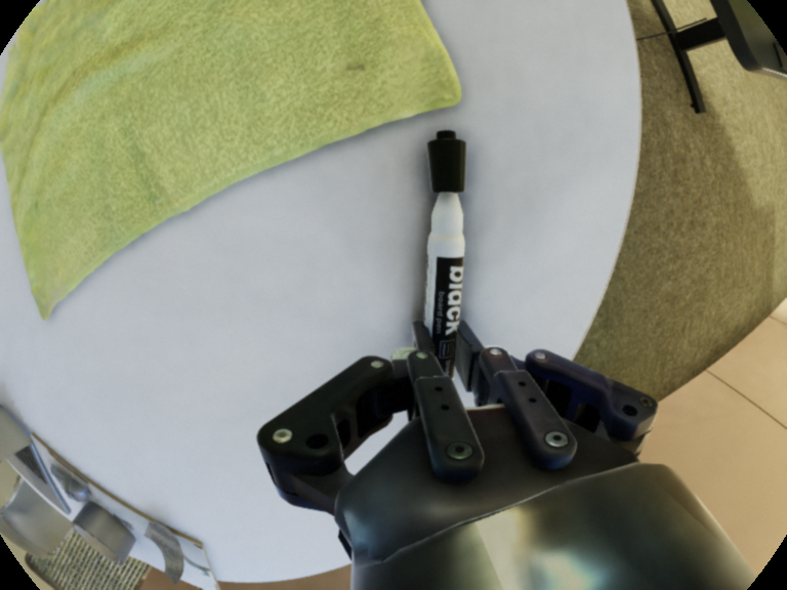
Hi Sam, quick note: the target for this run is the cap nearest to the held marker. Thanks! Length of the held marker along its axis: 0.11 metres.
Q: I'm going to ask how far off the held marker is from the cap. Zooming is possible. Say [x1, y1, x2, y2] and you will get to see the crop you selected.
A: [380, 150, 500, 270]
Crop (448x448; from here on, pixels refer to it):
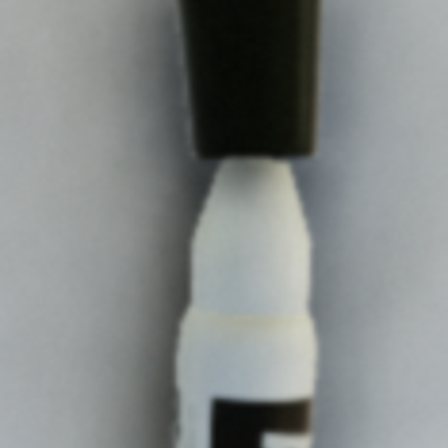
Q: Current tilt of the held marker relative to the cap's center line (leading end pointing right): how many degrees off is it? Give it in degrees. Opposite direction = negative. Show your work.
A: Leading end at (255, 161)
30 mm back along its center line: (244, 399)
If it were straight, that would be at (258, 400)
The difference has a component of 14.3 px left
At about 7.97 px/mm, that's 14.3 / 7.97 = 1.8 mm
Its back end leans asin(1.8 / 30) = 3° that way, so its leading end points right
So: 3
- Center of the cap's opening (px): (254, 154)
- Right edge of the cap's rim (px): (314, 154)
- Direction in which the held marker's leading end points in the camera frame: [0.02, -0.95, -0.30]
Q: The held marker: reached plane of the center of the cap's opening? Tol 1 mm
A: Yes
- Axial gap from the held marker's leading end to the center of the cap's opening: 0.8 mm
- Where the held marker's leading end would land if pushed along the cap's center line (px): (254, 154)
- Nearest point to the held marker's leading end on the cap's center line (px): (254, 161)
